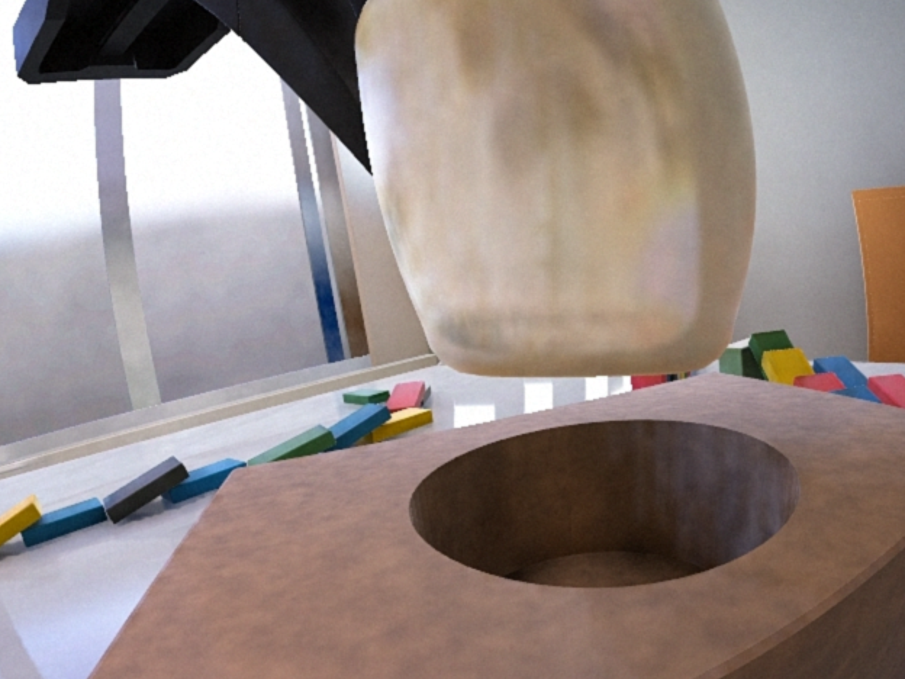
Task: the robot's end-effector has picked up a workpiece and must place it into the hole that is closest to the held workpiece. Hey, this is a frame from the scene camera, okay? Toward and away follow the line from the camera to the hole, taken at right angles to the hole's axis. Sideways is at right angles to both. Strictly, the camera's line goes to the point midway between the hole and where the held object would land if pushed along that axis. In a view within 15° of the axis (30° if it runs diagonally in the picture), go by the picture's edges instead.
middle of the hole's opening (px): (603, 474)
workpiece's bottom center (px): (581, 372)
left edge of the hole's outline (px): (419, 483)
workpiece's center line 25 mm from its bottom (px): (568, 192)
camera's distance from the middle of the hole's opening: 7.4 cm
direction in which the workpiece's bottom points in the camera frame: [0.04, 1.00, 0.08]
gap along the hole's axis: 15.8 mm
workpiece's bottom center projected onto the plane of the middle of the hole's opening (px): (589, 481)
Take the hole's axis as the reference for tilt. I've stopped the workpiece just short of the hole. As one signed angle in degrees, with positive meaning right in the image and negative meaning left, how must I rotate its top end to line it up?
-5°
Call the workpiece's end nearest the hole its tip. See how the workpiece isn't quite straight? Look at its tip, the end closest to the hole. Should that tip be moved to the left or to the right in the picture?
Right
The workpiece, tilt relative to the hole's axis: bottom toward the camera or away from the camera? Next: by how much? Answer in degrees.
toward, 8°
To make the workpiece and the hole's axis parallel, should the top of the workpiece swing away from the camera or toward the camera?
toward
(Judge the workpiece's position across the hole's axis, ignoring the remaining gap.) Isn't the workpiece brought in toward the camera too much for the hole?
Yes
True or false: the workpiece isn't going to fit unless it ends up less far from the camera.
False
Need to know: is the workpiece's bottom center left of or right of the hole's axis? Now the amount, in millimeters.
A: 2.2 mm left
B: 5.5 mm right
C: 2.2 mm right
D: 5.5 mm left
A
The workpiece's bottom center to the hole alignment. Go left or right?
right
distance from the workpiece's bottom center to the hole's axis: 3.2 mm
